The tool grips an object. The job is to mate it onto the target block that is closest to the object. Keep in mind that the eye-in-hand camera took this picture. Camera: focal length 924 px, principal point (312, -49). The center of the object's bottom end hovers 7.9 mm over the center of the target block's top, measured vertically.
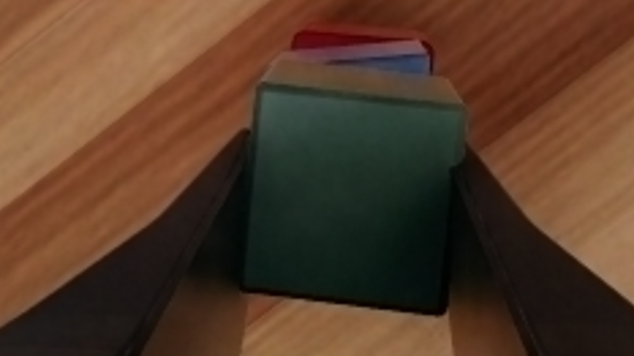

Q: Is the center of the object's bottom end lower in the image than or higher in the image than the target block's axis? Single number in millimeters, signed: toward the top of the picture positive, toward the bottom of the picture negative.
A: 0
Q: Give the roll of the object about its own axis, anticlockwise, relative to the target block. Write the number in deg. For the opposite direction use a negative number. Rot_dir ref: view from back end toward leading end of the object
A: -10.8
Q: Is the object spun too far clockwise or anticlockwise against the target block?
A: clockwise
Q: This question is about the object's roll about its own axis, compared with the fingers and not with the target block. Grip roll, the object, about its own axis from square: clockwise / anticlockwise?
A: clockwise
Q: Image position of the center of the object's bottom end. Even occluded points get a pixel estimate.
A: (352, 153)
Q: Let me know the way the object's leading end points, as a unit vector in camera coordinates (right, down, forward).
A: [0.05, 0.00, 1.00]
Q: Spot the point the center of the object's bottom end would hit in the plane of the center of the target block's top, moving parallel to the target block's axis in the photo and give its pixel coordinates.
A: (353, 144)
